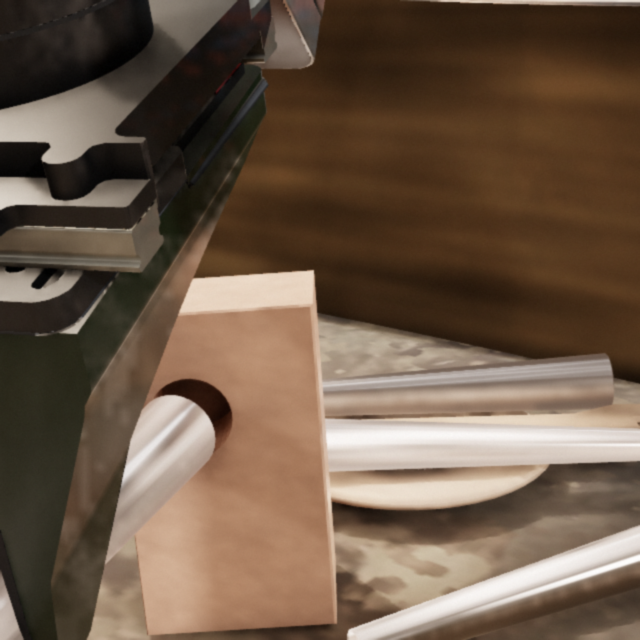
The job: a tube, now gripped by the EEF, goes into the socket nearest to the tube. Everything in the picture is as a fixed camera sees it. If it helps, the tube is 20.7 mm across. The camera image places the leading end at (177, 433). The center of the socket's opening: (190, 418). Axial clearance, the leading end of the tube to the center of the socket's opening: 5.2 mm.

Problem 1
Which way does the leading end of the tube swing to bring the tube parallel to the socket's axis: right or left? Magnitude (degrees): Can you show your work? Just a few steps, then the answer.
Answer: Leading end at (177, 433)
20 mm back along its center line: (143, 466)
If it were straight, that would be at (166, 465)
The difference has a component of 20.8 px left
At about 4.3 px/mm, that's 20.8 / 4.3 = 4.8 mm
Its back end leans asin(4.8 / 20) = 14° that way, so its leading end points right
Final answer: Left, 14 degrees

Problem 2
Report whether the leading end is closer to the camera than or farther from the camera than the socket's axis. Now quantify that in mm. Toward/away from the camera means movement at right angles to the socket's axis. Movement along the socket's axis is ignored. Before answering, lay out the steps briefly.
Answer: Leading end at (177, 433), socket at (190, 418)
Gap along the axis ≈ 5.2 mm
Pushed straight in, it lands at (179, 425)
Its miss has a component of 9.8 px farther from the camera
Scale that way ≈ 3.66 px/mm
Offset = 9.8 / 3.66 = 2.7 mm
Final answer: Farther, 2.7 mm

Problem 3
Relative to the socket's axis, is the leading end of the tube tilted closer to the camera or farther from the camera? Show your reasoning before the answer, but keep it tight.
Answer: Leading end at (177, 433)
20 mm back along its center line: (143, 466)
If it were straight, that would be at (166, 465)
The difference has a component of 9.5 px farther from the camera
At about 3.94 px/mm, that's 9.5 / 3.94 = 2.4 mm
Its back end leans asin(2.4 / 20) = 7° that way, so its leading end points closer to the camera
Final answer: Closer

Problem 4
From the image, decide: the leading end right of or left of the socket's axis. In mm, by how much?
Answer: Left, 2.0 mm

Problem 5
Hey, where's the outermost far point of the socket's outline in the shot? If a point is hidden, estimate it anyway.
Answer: (177, 456)

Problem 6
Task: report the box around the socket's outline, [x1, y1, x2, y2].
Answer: [148, 379, 232, 457]

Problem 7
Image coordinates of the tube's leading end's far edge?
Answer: (166, 467)

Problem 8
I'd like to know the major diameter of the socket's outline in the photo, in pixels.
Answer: 85 px

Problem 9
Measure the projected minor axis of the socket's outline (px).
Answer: 78 px

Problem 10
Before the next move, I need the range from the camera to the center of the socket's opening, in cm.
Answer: 28.7 cm

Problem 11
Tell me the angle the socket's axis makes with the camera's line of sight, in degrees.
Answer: 22 degrees

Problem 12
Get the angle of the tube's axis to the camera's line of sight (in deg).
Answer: 33 degrees

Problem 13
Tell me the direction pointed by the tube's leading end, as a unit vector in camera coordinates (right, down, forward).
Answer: [0.27, -0.30, 0.92]
